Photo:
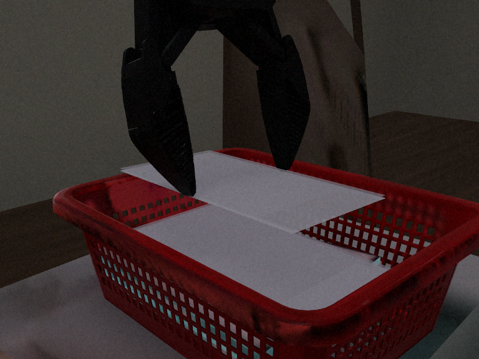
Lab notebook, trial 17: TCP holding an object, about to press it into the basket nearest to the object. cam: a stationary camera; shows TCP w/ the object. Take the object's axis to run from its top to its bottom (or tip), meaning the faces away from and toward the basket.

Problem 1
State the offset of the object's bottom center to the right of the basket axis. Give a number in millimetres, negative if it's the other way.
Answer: -12
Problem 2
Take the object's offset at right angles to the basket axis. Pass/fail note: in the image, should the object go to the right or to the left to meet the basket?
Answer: To the right
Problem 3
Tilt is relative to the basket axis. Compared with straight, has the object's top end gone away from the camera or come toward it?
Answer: Away
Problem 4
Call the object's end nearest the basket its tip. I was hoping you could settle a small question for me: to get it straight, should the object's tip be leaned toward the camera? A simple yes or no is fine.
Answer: No
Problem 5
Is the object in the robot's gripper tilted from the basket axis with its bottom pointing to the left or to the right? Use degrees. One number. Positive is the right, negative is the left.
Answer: 0
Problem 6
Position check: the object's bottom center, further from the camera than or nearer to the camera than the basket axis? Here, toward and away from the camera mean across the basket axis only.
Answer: further
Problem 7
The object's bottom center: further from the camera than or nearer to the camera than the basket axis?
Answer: further
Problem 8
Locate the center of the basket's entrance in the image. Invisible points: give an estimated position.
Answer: (258, 202)
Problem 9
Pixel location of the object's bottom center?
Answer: (240, 183)
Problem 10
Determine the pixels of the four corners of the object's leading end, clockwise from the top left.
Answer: (119, 170), (209, 152), (385, 198), (292, 234)
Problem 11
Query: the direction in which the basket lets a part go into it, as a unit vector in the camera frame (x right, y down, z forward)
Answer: [0.01, 0.95, 0.30]
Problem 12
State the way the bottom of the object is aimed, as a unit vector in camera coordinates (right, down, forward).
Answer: [0.00, 0.96, 0.28]
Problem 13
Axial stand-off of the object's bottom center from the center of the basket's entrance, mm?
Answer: 4 mm
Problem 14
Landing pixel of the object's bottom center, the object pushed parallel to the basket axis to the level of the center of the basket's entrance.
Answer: (240, 189)
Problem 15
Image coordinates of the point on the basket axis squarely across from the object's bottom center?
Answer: (258, 196)
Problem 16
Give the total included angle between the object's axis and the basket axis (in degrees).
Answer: 2°
